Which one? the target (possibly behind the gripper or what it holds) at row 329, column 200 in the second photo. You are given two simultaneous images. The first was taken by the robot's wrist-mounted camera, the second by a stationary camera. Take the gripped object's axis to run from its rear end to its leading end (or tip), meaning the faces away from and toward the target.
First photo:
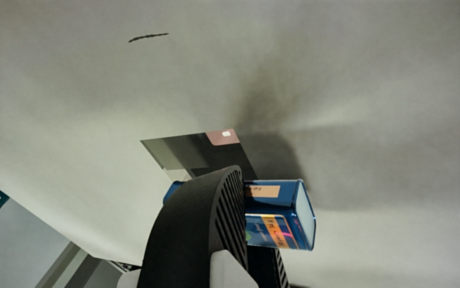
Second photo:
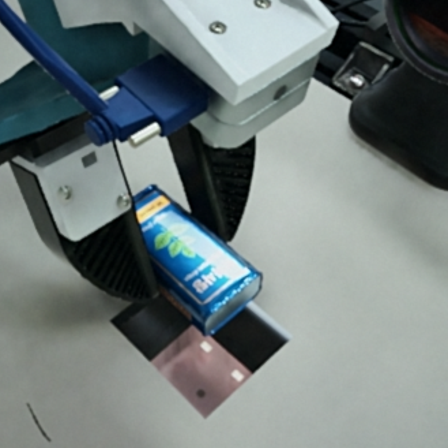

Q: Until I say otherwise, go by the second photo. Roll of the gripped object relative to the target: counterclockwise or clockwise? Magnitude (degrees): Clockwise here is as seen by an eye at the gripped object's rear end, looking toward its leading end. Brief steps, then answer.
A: Across its leading end, its midline runs from [152, 288] to [204, 248]
Matched to the target, that would run from [153, 288] to [204, 248]
So it's rolled about 0°
Answer: 0°
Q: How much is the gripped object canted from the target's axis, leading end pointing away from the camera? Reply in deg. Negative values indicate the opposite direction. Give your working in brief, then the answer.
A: If it were straight, the gripped object would be seen about 35° from end-on
It's seen about 34° from end-on
Its rear end leans 35 - 34 = 1° closer to the camera, so its leading end points farther from the camera
Answer: 1
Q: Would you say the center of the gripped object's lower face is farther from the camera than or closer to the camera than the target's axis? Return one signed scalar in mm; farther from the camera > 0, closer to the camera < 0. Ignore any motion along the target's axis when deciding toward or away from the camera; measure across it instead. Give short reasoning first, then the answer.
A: The second photo: leading end at [179, 267], target at [200, 329]
The first photo: leading end at [242, 197], target at [203, 170]
Let g be the gap along the axis, d the offset away from the second photo's camera, and s the offset to the right in the second photo
s ≈ -9.9 mm
In the second photo it looks 30.9 mm out along the axis: 0.49 g + 0.87 d + 0.03 s = 30.9
In the first photo it looks 4.1 mm out along the axis: 0.83 g - 0.03 d + 0.56 s = 4.1
Solving: g = 12.7 mm, d = 28.7 mm
Answer: 28.7
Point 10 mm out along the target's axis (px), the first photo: [197, 181]
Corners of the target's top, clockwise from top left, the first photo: [138, 140], [233, 127], [269, 200], [184, 198]
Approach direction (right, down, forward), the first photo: [0.31, -0.67, 0.67]
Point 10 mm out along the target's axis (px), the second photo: [200, 318]
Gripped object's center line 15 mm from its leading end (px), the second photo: [178, 250]
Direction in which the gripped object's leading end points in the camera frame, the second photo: [-0.03, 0.62, 0.78]
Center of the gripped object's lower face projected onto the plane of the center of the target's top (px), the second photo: [180, 281]
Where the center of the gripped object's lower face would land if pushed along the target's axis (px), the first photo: [248, 180]
